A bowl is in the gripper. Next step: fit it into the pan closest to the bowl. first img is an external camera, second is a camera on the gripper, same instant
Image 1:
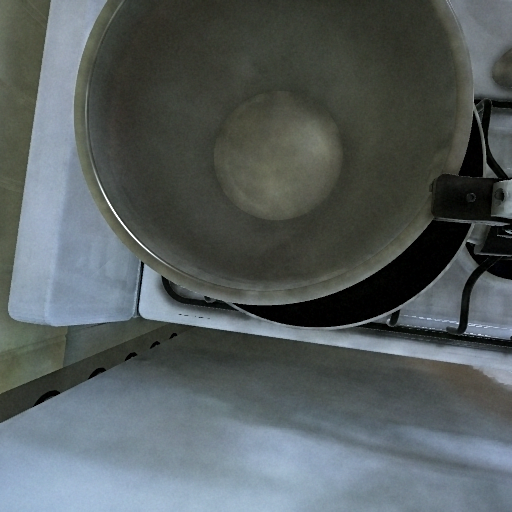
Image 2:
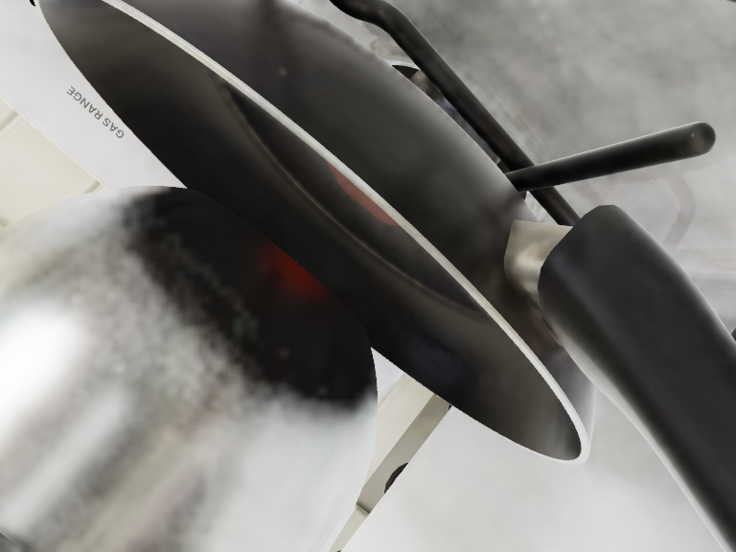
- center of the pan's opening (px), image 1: (314, 166)
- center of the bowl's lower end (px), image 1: (277, 156)
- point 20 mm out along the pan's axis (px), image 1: (315, 159)
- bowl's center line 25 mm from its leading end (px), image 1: (274, 147)
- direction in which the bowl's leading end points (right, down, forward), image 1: [0.12, 0.01, 0.99]
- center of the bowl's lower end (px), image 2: (280, 263)
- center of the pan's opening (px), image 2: (307, 261)
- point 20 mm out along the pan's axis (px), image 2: (277, 295)
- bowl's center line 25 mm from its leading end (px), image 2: (247, 303)
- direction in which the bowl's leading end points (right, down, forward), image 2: [0.61, -0.77, 0.17]
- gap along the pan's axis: 5.3 mm
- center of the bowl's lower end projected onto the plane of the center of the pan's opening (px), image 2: (287, 255)
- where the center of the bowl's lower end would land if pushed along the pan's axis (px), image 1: (277, 157)
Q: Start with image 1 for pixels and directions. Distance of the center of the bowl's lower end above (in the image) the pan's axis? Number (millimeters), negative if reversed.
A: 7.7
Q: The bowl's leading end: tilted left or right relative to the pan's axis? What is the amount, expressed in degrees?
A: 1° right
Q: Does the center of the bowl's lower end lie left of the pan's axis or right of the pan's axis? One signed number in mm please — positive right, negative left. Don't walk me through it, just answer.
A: -29.9
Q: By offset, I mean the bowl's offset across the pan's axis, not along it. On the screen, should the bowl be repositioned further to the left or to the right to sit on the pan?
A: It should be repositioned further to the right.
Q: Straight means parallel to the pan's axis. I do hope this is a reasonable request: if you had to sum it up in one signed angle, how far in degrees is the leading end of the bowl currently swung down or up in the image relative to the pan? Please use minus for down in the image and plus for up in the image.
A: +2°
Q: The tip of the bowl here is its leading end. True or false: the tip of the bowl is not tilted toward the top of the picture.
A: False
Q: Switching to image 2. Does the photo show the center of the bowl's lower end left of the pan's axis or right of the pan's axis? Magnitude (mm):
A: 8.6 mm left
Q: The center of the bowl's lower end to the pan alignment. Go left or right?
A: right
